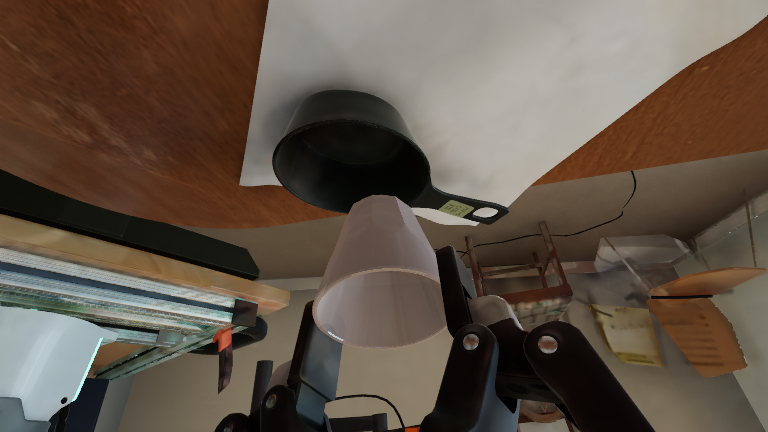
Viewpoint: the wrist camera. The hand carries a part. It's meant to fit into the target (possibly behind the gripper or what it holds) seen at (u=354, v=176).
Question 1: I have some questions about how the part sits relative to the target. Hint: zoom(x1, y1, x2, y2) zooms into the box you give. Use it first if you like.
zoom(180, 10, 560, 390)
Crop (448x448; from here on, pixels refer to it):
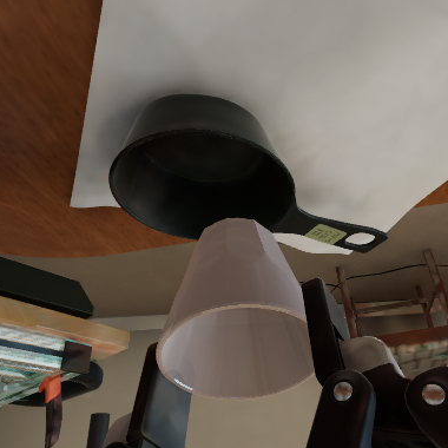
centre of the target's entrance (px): (205, 196)
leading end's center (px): (235, 247)
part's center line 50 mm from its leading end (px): (241, 341)
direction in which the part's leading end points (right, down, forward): [-0.05, -0.66, 0.75]
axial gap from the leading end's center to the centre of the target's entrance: 30.7 mm
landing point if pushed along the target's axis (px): (232, 193)
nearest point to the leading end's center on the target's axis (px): (205, 249)

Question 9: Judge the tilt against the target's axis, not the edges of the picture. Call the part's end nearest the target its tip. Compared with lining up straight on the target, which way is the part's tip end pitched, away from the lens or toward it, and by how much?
Away from the lens, 16°

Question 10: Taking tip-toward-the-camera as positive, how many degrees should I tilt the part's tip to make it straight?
16 degrees

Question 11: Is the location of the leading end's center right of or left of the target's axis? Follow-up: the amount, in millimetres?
right, 13.4 mm

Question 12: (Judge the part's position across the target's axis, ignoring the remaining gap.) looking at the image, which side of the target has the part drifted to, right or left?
right

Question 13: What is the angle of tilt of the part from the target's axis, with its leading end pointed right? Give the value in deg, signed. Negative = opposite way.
0
